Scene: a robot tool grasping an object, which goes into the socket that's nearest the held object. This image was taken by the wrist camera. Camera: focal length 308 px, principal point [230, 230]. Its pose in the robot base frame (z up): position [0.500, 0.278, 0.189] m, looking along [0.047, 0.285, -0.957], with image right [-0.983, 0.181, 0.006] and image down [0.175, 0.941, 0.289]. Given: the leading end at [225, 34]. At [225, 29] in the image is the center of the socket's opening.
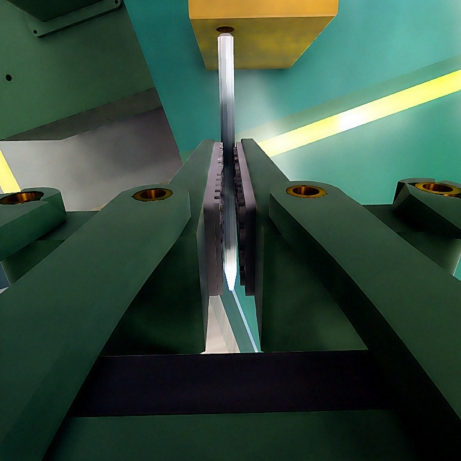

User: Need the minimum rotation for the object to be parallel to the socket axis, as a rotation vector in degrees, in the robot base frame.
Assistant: [6, -1, 0]
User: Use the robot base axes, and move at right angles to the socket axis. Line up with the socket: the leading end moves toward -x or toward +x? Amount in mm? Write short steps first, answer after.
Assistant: Move to the right ≈ 0.0 mm, along [-0.99, 0.16, 0.00]
Move further from the camera ≈ 4.2 mm, along [0.00, 0.00, -1.00]
x: 0.0 × -0.99 + 4.2 × 0.0 = 0.0 mm
Answer: 0.0 mm
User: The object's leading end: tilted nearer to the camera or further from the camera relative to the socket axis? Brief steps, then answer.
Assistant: If it were straight, the object would be seen about 74° from end-on
It's seen about 81° from end-on
Its back end leans 81 - 74 = 7° further from the camera, so its leading end points nearer to the camera
Answer: Nearer
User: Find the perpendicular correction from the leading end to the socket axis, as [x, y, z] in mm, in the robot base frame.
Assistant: [0.0, 0.0, -4.2]
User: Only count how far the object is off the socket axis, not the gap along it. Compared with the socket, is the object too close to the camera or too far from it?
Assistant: Too close
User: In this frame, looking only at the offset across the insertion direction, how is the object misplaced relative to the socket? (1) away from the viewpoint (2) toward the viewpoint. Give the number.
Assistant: 2
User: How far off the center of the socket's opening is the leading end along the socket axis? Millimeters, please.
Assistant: 2.6 mm
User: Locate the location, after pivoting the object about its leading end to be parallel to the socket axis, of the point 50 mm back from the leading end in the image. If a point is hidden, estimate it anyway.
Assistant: [228, 182]
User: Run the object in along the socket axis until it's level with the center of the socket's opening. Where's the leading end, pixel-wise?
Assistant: [225, 25]
